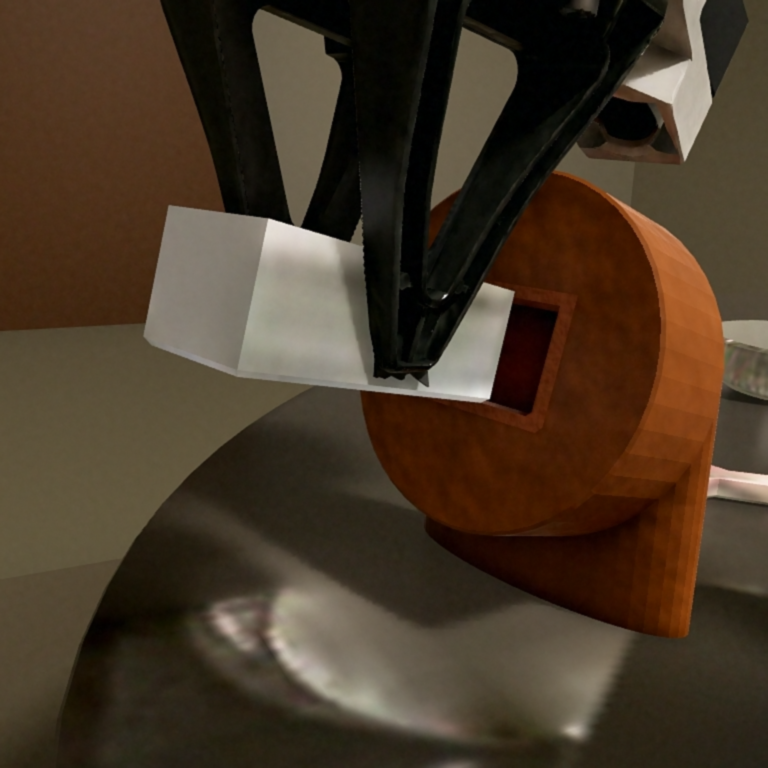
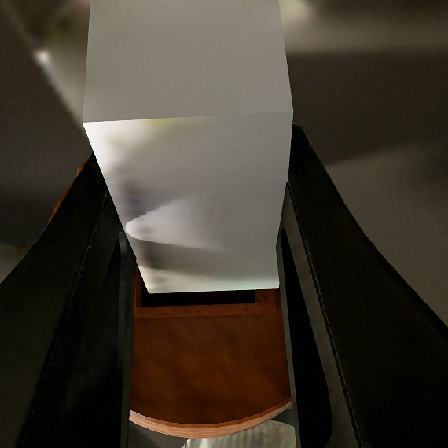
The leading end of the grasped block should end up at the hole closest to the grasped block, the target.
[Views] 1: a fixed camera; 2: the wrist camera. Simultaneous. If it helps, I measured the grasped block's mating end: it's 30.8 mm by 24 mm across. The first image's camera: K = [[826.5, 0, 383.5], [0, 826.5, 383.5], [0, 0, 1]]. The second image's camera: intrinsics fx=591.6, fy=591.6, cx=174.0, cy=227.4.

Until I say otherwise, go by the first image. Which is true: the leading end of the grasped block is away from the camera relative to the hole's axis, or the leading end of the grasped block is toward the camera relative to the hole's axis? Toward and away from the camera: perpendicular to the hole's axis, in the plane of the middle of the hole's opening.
Away
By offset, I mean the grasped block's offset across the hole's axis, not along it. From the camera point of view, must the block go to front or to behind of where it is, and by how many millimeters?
To front, 4 mm
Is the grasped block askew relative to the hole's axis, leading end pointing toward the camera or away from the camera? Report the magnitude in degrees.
Away, 1.0°
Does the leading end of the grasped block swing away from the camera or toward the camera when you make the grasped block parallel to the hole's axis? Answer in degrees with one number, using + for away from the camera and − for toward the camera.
-1.0
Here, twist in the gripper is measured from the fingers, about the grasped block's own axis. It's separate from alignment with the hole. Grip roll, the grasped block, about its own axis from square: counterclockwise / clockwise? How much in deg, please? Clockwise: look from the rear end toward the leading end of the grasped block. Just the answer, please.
Counterclockwise, 0.8°
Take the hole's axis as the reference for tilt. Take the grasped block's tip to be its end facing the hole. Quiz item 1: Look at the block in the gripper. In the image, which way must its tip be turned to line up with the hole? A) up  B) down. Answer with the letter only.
B
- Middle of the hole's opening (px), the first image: (488, 348)
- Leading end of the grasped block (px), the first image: (446, 335)
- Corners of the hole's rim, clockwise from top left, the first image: (450, 285), (560, 305), (530, 417), (424, 385)
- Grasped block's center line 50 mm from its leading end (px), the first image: (268, 299)
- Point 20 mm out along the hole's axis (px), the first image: (431, 332)
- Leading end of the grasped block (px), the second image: (211, 244)
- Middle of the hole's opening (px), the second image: (196, 259)
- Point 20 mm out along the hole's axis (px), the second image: (195, 228)
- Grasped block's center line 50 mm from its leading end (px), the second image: (208, 118)
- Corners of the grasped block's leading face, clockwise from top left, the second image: (148, 203), (269, 198), (278, 288), (148, 293)
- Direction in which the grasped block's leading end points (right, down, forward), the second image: [0.06, 0.45, 0.89]
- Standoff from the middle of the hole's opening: 1.1 cm
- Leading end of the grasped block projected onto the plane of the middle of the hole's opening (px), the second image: (210, 260)
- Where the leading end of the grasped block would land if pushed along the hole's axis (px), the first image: (476, 343)
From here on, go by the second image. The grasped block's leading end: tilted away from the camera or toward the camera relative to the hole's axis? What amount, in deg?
Toward, 2.8°
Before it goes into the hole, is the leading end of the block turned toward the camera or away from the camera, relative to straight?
toward
